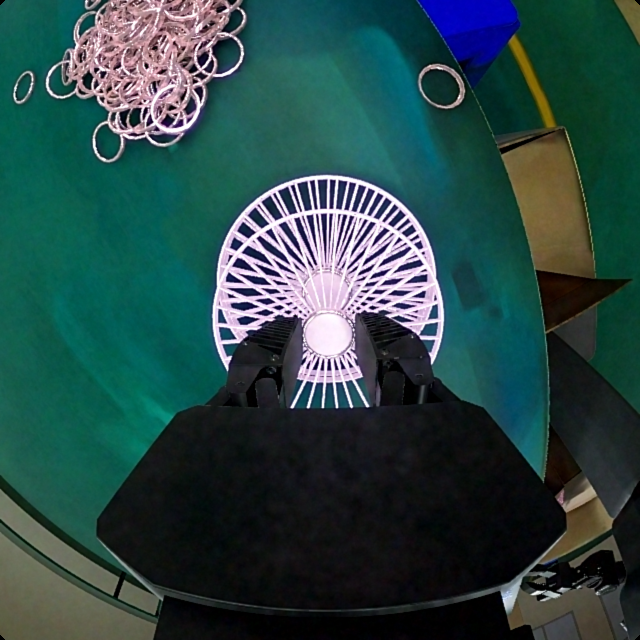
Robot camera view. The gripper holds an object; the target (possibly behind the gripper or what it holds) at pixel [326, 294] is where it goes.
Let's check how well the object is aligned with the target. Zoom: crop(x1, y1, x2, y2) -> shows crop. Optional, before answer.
crop(180, 180, 510, 510)
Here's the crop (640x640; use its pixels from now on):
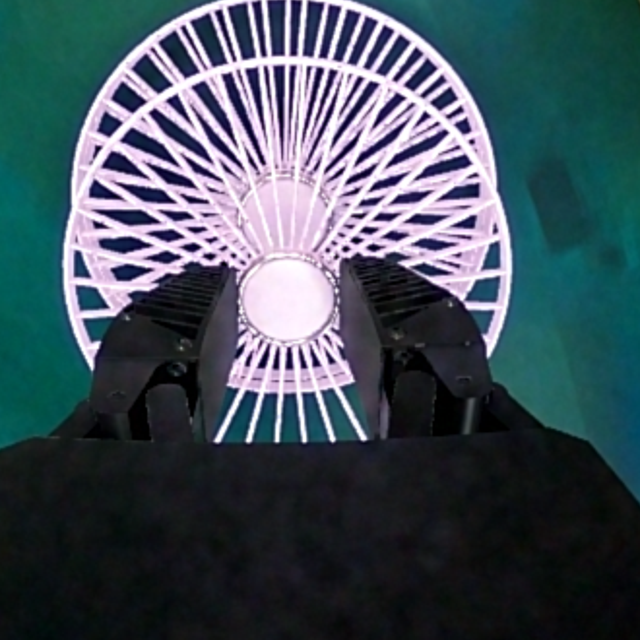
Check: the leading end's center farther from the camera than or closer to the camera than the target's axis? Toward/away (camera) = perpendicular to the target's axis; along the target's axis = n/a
farther
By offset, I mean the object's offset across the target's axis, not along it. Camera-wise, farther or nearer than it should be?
Farther
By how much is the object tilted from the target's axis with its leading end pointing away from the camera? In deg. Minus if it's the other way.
4.9
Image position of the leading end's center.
[287, 286]
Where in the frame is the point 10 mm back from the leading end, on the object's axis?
[288, 298]
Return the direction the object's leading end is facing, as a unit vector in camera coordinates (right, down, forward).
[0.02, -0.35, 0.94]
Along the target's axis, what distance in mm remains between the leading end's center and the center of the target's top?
7.9 mm
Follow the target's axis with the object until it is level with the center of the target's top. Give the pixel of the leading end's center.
[287, 275]
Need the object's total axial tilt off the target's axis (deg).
4.9°
